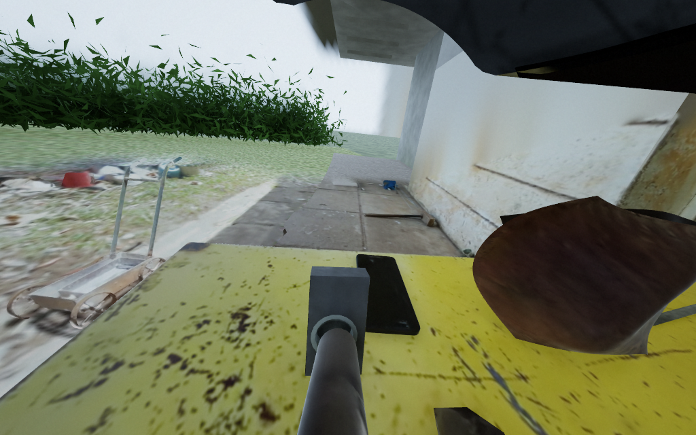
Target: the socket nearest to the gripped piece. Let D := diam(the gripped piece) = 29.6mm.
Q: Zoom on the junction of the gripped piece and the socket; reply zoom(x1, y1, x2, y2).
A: zoom(240, 255, 420, 435)
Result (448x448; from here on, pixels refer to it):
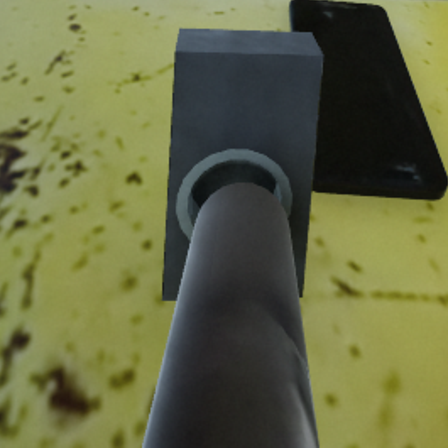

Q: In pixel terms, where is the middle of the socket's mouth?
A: [234, 203]

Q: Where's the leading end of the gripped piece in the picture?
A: [241, 232]

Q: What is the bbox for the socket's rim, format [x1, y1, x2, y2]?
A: [187, 159, 281, 246]

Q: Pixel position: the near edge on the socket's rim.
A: [232, 159]

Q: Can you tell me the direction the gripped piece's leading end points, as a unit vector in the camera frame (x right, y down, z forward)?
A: [-0.03, 0.13, 0.99]

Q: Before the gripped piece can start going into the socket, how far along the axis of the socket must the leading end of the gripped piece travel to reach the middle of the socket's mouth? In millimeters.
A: 6.4 mm

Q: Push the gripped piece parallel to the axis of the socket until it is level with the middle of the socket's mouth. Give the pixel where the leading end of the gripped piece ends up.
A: [240, 218]

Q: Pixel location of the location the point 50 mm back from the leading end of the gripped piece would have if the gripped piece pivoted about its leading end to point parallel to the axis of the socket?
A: [253, 402]

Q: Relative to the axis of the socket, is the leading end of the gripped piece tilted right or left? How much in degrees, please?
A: right, 3 degrees

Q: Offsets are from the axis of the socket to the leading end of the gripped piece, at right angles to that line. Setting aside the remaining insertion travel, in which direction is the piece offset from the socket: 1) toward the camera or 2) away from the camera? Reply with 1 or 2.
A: 2

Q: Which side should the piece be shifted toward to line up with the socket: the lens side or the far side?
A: the lens side

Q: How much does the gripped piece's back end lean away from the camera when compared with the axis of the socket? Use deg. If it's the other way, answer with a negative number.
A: -14

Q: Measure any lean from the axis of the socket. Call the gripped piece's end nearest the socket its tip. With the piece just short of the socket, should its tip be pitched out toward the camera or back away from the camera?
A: Out toward the camera
